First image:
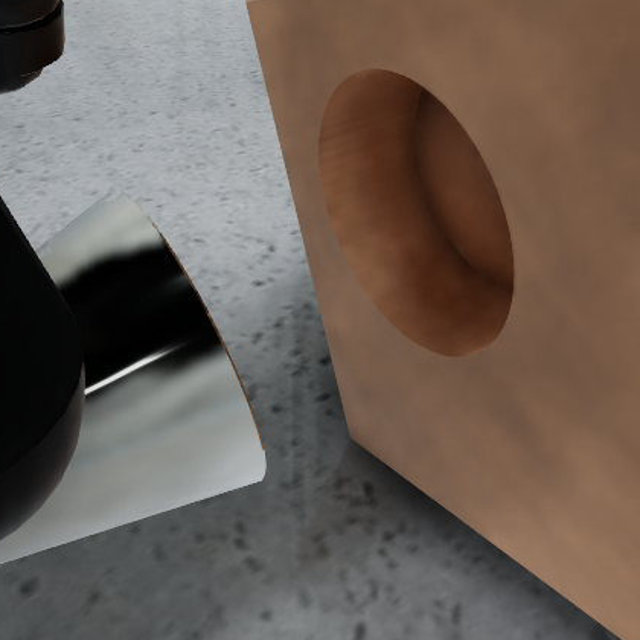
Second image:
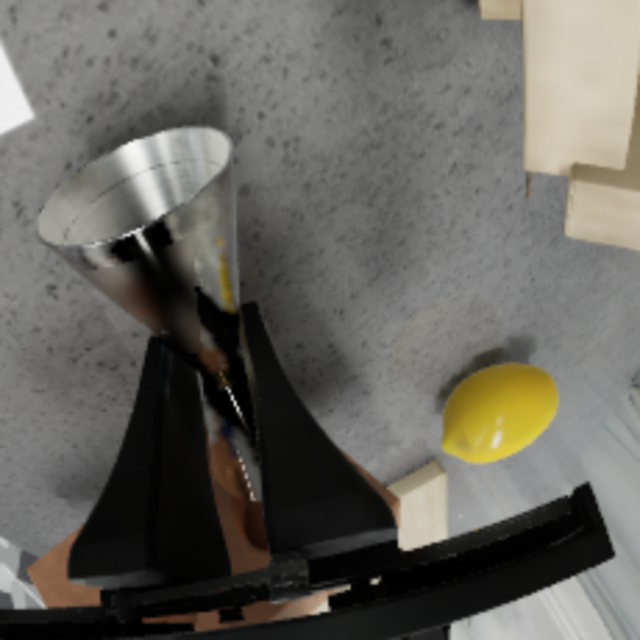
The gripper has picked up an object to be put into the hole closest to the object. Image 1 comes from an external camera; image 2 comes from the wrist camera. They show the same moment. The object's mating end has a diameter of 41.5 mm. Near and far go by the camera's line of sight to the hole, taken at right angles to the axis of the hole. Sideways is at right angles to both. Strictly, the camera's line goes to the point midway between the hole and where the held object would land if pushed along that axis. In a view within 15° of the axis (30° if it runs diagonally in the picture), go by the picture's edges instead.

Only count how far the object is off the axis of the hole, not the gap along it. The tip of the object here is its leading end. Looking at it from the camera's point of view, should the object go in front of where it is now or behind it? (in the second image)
front
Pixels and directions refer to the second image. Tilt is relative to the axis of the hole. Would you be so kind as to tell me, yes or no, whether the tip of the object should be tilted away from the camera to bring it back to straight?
Yes
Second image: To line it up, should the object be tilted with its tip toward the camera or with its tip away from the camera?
Tilt it 5° with its tip away from the camera.
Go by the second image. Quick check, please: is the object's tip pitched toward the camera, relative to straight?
Yes
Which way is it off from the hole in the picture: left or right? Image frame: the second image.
Right
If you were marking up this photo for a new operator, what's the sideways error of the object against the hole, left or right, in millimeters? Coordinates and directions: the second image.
Right, 5.1 mm
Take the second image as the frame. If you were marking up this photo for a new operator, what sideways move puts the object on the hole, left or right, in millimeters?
Left, 5.1 mm
